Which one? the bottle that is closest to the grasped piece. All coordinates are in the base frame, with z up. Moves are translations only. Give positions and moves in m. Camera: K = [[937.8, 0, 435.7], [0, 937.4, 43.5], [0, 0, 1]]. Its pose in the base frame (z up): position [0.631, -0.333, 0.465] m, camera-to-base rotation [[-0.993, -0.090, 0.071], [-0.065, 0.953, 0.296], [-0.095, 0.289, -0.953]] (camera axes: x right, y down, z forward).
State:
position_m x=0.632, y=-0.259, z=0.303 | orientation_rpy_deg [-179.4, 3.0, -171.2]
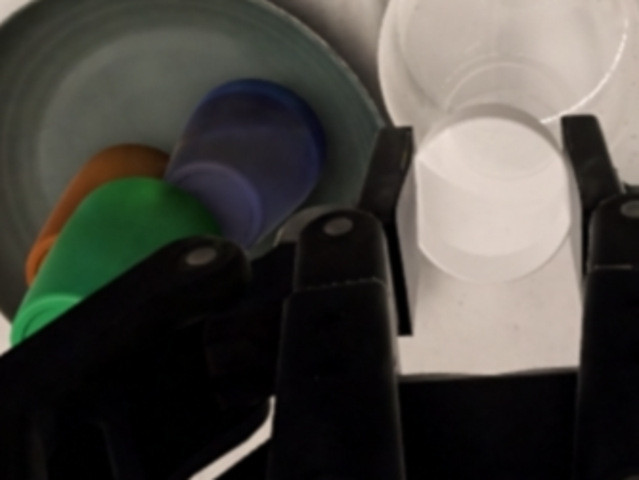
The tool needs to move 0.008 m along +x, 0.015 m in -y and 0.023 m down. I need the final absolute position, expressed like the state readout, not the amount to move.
x=0.640, y=-0.274, z=0.280
